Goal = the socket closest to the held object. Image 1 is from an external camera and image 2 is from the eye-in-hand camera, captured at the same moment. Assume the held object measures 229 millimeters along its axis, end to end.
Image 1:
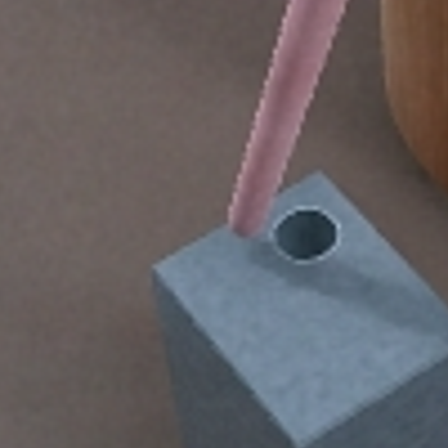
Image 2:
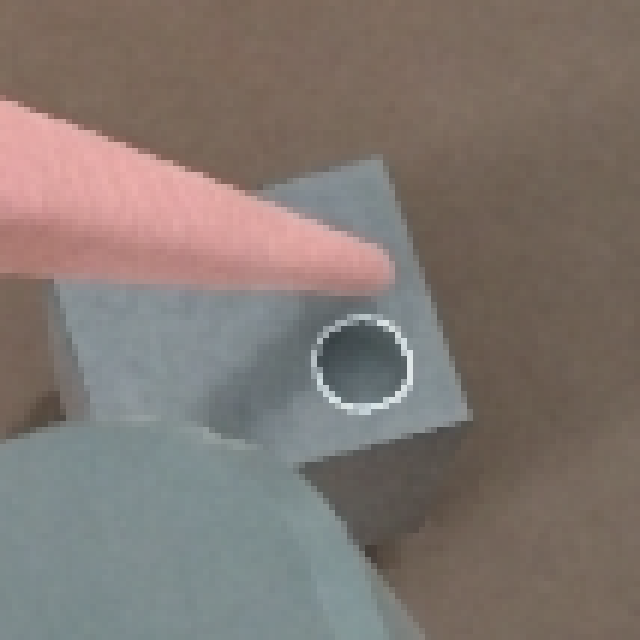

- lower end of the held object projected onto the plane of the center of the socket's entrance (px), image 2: (370, 279)
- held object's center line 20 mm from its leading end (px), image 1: (274, 133)
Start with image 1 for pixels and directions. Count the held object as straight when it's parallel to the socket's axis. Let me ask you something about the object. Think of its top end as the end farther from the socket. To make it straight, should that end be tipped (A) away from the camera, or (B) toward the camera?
A
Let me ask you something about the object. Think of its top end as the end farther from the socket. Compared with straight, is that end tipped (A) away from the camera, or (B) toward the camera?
B
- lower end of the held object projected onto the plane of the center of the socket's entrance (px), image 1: (244, 246)
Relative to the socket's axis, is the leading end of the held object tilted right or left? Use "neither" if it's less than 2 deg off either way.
left
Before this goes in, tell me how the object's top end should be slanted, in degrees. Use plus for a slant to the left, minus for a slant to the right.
+14°
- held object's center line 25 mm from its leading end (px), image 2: (330, 262)
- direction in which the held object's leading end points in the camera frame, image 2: [0.33, 0.10, 0.94]
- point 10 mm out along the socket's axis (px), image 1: (300, 179)
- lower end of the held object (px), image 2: (372, 271)
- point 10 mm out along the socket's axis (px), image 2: (370, 337)
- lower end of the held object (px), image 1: (242, 230)
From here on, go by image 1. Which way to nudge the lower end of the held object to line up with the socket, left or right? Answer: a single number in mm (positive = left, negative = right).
-7.3
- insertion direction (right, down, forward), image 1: [0.06, 0.72, 0.69]
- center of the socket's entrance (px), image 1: (306, 234)
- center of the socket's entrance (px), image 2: (362, 363)
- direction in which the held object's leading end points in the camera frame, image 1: [-0.19, 0.63, 0.76]
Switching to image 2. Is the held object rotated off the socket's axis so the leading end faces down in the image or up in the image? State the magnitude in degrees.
11 deg up
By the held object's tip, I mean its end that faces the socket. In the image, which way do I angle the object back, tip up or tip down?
Tip down
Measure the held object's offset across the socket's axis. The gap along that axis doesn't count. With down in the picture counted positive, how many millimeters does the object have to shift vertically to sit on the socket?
7.2 mm
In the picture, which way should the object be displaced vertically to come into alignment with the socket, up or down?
Down
